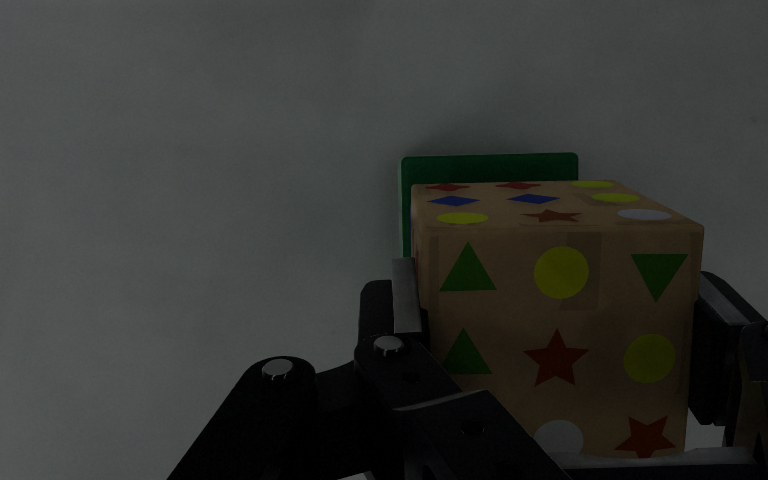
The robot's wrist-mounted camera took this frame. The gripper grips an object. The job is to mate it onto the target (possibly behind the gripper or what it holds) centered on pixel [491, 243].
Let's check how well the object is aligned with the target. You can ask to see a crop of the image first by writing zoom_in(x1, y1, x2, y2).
zoom_in(340, 100, 720, 480)
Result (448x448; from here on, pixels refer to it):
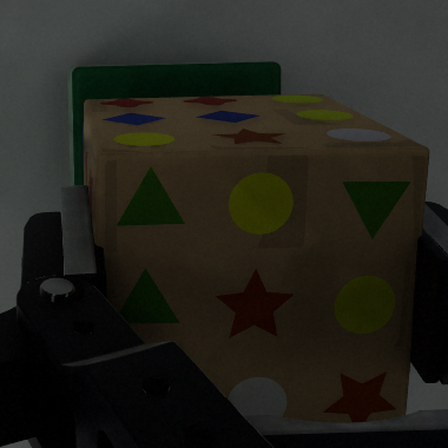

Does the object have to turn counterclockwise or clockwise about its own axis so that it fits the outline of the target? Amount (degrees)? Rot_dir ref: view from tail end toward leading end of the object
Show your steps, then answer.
Across its leading end, its midline runs from (83, 213) to (316, 209)
Matched to the target, that would run from (83, 214) to (316, 208)
So it's rolled about 1° clockwise
So: Counterclockwise, 1 deg

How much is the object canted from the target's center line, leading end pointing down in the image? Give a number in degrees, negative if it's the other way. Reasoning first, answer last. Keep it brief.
Leading end at (199, 211)
50 mm back along its center line: (251, 297)
If it were straight, that would be at (253, 263)
The difference has a component of 34.8 px down in the image
At about 5.72 px/mm, that's 34.8 / 5.72 = 6.1 mm
Its tail end leans asin(6.1 / 50) = 7° that way, so its leading end points up in the image
So: -7

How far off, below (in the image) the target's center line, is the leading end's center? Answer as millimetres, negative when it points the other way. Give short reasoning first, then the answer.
Leading end at (199, 211), target at (178, 169)
Gap along the axis ≈ 9.4 mm
Pushed straight on, it lands at (192, 204)
Its miss has a component of 34.9 px down in the image
Scale that way ≈ 4.11 px/mm
Offset = 34.9 / 4.11 = 8.5 mm
So: 8.5

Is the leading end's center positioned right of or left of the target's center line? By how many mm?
Right, 3.7 mm

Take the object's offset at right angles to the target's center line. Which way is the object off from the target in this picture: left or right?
right

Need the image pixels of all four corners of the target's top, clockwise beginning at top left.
(71, 66), (283, 61), (281, 268), (76, 273)

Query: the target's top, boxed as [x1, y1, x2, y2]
[71, 61, 283, 273]

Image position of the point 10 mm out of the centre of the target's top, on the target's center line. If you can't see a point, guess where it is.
(185, 174)

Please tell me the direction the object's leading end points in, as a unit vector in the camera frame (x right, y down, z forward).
[0.00, -0.24, 0.97]

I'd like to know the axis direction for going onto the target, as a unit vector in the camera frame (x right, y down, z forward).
[0.00, -0.12, 0.99]

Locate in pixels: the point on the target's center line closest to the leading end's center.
(184, 174)
